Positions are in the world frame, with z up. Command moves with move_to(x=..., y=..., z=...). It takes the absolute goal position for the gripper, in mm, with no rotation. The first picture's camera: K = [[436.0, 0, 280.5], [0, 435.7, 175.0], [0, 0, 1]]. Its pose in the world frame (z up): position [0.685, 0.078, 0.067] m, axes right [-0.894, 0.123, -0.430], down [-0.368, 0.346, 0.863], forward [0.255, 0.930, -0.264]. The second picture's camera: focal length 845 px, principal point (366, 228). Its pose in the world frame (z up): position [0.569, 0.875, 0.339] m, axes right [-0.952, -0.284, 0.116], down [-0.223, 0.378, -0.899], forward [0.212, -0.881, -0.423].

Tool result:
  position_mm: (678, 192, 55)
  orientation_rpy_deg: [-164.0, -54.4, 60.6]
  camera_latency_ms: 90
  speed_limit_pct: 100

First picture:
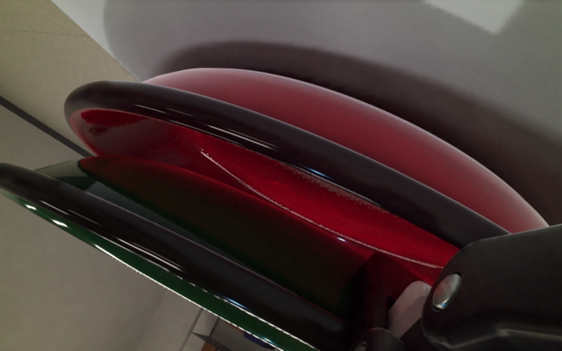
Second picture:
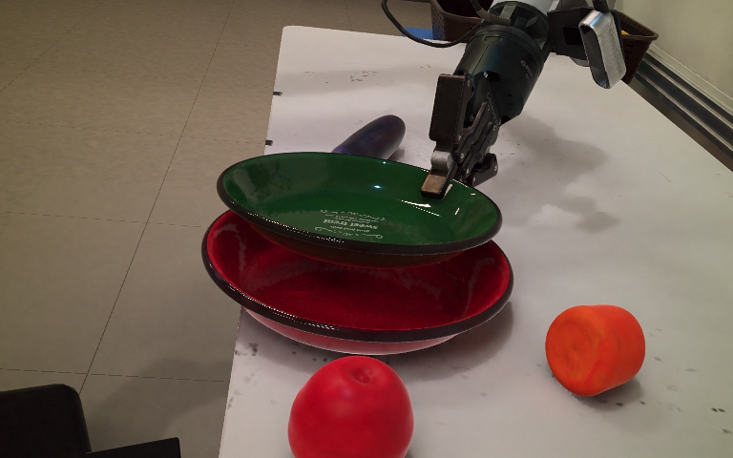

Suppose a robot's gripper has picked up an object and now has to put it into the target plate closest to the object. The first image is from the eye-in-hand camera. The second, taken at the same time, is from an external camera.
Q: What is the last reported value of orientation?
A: [-164.0, -54.4, 60.6]
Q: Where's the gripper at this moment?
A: (678, 192, 55)
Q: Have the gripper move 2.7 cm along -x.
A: move_to(x=651, y=192, z=55)
